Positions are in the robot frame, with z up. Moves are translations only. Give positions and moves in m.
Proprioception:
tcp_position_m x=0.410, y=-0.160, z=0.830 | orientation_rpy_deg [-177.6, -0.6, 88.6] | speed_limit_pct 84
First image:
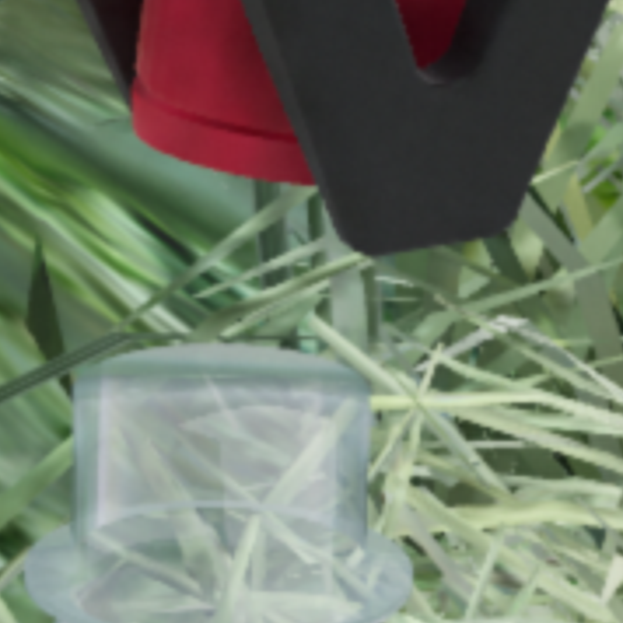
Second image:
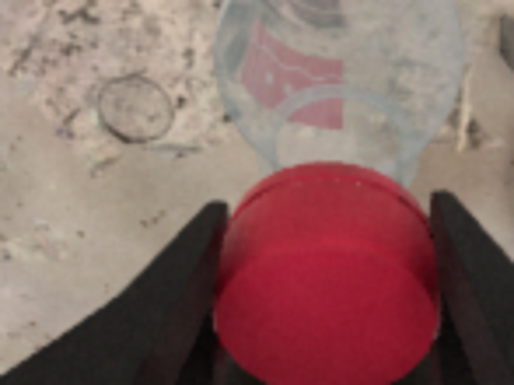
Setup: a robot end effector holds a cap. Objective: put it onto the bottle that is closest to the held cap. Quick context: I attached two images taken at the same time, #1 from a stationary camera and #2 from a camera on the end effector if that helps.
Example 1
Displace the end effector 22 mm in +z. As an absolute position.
x=0.410, y=-0.160, z=0.852
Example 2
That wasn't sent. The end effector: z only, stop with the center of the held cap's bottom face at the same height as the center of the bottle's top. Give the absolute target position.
x=0.410, y=-0.160, z=0.810
